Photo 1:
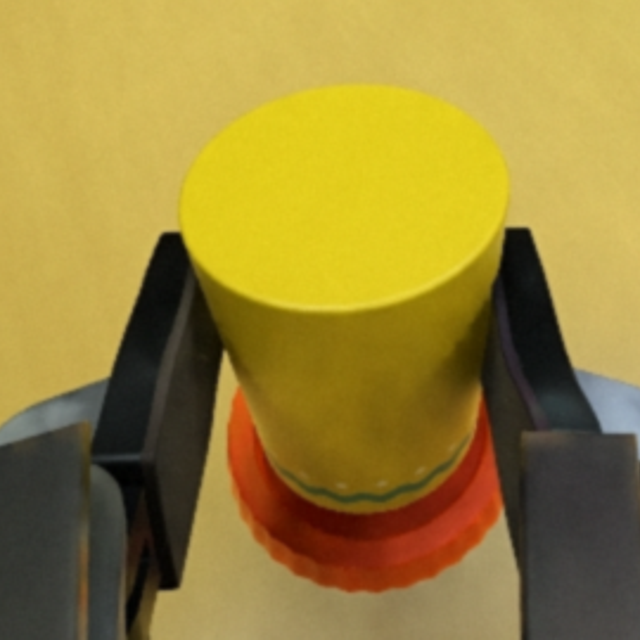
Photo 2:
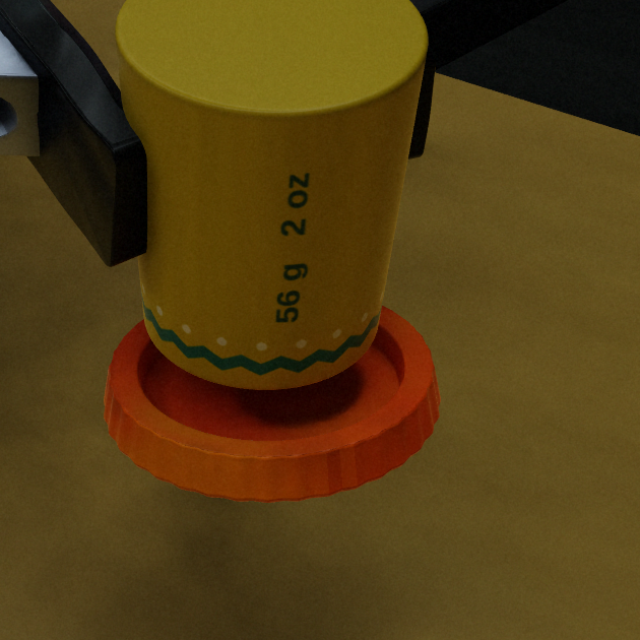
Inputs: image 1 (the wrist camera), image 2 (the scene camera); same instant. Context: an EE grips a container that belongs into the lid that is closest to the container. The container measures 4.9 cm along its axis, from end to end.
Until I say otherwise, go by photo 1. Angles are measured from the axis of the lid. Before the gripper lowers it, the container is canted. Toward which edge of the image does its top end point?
Right
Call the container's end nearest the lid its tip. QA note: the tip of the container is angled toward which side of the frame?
Left
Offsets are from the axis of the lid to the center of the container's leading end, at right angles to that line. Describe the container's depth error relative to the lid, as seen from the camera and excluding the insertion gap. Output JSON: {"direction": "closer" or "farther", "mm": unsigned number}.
{"direction": "closer", "mm": 2.6}
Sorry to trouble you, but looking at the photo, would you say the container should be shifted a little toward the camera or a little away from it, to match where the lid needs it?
away
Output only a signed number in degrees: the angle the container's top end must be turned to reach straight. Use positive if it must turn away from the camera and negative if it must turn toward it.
-7
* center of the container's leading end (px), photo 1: (369, 408)
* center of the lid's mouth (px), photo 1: (371, 413)
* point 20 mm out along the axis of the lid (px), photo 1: (362, 350)
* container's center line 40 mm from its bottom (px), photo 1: (350, 229)
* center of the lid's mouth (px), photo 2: (271, 364)
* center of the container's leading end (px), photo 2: (261, 316)
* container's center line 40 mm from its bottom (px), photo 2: (270, 84)
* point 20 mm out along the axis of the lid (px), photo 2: (268, 246)
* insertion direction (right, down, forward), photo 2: [0.01, 0.86, 0.52]
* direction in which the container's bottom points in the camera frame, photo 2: [-0.05, 0.79, 0.61]
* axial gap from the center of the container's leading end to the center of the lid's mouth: 6.9 mm
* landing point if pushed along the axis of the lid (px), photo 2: (262, 356)
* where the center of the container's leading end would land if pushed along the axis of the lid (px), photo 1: (372, 428)
